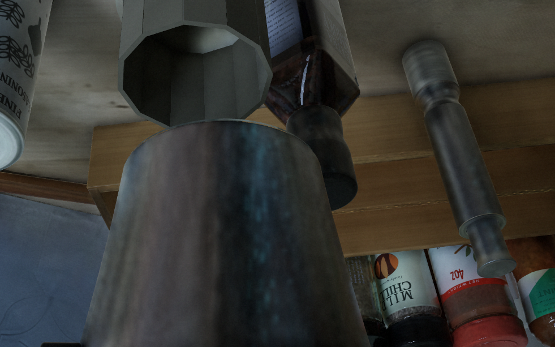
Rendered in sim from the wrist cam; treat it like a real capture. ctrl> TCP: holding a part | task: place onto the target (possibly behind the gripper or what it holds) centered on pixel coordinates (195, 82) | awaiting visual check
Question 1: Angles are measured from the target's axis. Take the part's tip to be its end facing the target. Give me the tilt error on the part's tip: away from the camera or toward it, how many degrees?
Toward the camera, 5°
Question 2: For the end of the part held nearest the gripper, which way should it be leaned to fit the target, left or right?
right
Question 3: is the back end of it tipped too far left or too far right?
left
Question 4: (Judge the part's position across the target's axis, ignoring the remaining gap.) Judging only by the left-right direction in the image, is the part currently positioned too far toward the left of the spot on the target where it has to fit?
No
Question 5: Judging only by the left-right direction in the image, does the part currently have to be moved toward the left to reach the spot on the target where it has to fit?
Yes
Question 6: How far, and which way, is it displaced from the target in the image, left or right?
6.2 mm right
